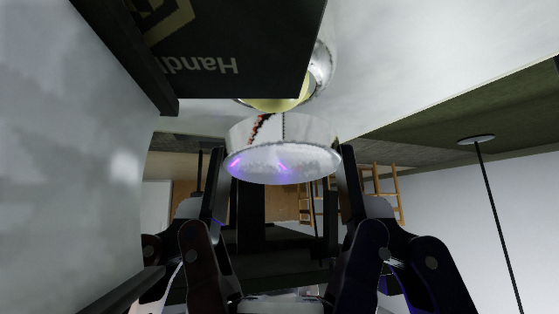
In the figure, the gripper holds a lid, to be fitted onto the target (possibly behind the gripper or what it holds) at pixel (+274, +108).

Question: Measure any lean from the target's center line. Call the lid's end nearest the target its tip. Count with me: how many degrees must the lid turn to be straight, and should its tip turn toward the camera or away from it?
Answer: 10 degrees, toward the camera.

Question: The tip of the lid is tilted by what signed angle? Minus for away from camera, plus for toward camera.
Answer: -10°

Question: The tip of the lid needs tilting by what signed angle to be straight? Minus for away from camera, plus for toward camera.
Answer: +10°

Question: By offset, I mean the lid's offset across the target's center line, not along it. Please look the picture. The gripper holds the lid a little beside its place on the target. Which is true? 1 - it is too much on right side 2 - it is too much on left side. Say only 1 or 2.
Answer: 1

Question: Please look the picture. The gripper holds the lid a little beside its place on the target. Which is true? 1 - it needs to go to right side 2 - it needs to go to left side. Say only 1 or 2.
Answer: 2

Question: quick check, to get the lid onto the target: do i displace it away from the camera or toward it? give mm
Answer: toward the camera, 3.6 mm

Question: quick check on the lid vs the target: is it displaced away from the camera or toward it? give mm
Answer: away from the camera, 3.6 mm

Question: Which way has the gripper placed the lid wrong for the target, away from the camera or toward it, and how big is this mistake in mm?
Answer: Away from the camera, 3.6 mm.
